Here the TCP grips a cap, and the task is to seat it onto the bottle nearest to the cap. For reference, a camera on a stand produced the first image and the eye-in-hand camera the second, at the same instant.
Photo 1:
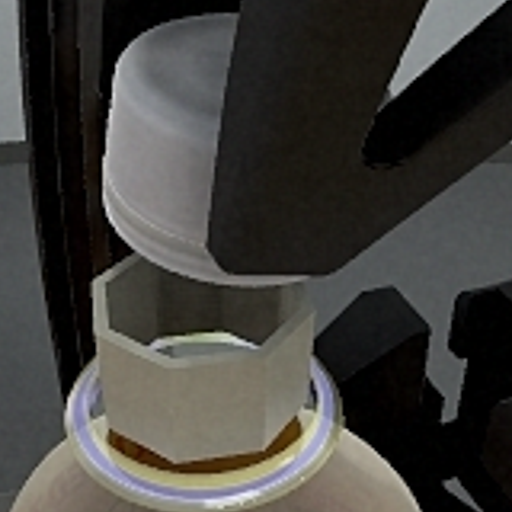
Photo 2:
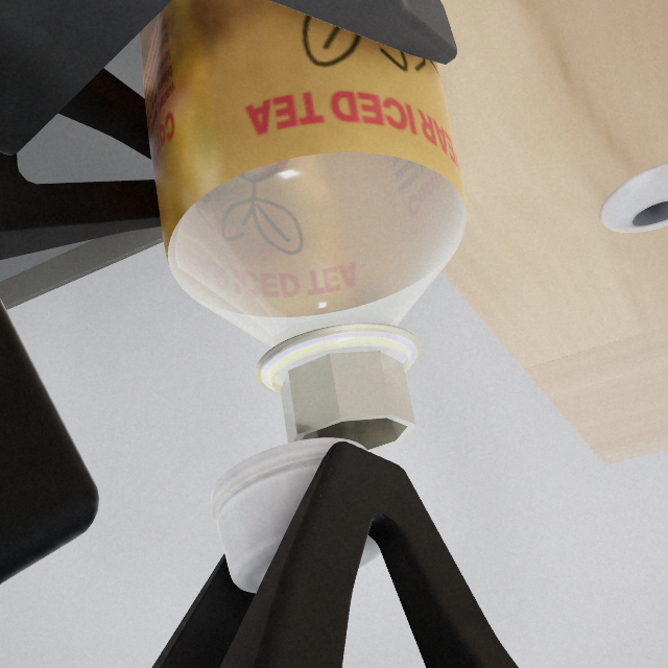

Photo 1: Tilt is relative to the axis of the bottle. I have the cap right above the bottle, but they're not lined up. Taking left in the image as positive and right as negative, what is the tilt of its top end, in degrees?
-5°
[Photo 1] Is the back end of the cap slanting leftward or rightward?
It slants rightward.
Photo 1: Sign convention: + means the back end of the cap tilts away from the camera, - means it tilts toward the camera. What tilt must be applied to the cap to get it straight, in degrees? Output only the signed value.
+10
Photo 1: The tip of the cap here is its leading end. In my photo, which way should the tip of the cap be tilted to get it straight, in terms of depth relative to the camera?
Toward the camera
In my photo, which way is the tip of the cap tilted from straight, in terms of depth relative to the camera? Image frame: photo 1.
Away from the camera
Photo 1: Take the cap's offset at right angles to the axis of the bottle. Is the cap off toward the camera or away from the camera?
away from the camera
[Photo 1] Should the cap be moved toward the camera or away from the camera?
toward the camera
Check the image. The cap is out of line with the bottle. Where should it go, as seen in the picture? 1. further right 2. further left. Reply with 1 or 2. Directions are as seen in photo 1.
2
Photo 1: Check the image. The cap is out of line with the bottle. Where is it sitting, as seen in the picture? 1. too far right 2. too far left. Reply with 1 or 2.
1
